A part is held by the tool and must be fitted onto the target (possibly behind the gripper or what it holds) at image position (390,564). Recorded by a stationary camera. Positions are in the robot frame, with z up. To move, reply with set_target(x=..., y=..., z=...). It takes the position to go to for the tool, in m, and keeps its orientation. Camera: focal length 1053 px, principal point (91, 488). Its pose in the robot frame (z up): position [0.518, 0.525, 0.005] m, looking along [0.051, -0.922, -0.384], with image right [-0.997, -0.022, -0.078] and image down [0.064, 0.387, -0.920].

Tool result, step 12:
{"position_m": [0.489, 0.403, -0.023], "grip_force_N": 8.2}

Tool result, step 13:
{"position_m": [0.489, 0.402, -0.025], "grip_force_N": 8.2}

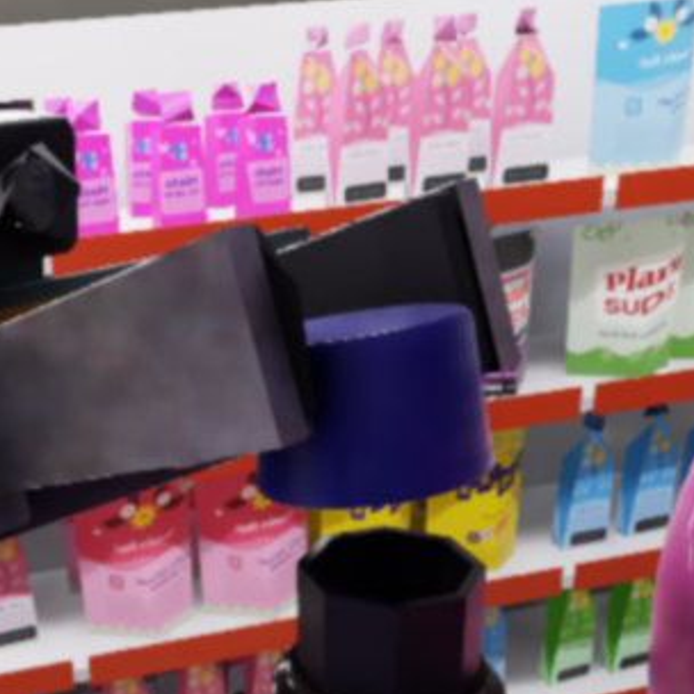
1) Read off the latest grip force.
8.2 N

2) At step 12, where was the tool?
[0.489, 0.403, -0.023]
